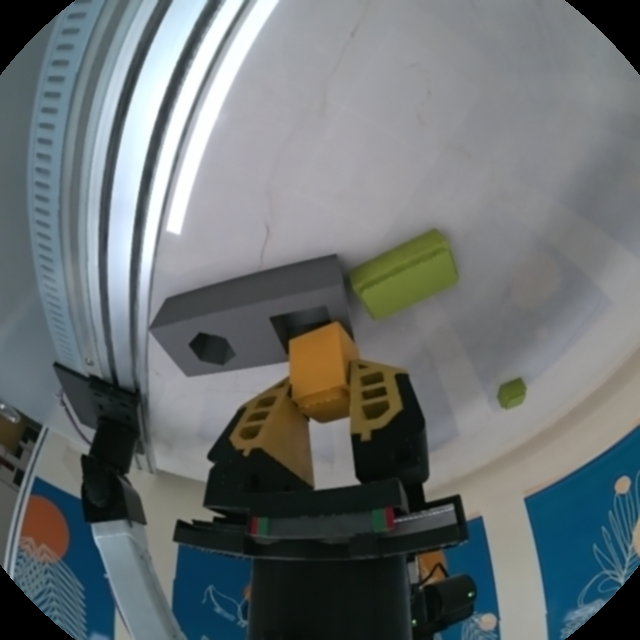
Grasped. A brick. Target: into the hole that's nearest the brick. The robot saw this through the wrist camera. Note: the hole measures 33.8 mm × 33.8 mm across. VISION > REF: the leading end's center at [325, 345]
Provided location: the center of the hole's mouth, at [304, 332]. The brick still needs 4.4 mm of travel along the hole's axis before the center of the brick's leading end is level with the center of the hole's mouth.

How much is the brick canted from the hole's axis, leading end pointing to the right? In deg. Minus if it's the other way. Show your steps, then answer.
Leading end at [325, 345]
30 mm back along its center line: [329, 389]
If it were straight, that would be at [327, 386]
The difference has a component of 1.7 px to the right
At about 1.87 px/mm, that's 1.7 / 1.87 = 0.9 mm
Its back end leans asin(0.9 / 30) = 2° that way, so its leading end points to the left
Answer: -2
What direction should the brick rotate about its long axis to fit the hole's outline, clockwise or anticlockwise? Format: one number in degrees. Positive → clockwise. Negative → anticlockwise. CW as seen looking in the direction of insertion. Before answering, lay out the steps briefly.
Across its leading end, its midline runs from [302, 353] to [349, 336]
Matched to the hole, that would run from [299, 349] to [351, 340]
So it's rolled about 15° anticlockwise
Answer: 15
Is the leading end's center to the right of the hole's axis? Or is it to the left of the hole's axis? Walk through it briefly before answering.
Leading end at [325, 345], hole at [304, 332]
Gap along the axis ≈ 4.4 mm
Pushed straight in, it lands at [324, 340]
Its miss has a component of 19.9 px to the right
Scale that way ≈ 1.65 px/mm
Offset = 19.9 / 1.65 = 12.1 mm
Answer: Right
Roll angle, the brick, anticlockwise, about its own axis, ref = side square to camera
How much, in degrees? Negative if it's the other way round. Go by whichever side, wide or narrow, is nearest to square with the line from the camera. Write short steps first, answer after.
Across its leading end, its midline runs from [302, 353] to [349, 336]
Square to the camera, that would run from [299, 347] to [351, 342]
So it's rolled about 24° anticlockwise
Answer: 24
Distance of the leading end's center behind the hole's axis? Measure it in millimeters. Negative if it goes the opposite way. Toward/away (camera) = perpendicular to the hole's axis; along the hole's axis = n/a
7.2
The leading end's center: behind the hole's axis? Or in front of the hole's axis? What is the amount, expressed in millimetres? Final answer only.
7.2 mm behind
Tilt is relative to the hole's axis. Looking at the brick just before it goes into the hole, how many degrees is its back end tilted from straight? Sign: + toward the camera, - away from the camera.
-7°
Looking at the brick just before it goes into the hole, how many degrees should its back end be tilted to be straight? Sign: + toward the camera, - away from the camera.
+7°
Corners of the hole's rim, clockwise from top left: [268, 317], [326, 304], [337, 345], [286, 355]
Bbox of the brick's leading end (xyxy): [288, 320, 359, 365]
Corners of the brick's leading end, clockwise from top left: [288, 340], [337, 320], [359, 349], [314, 365]
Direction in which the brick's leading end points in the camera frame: [-0.07, -0.74, 0.67]
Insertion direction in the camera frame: [-0.03, -0.66, 0.75]
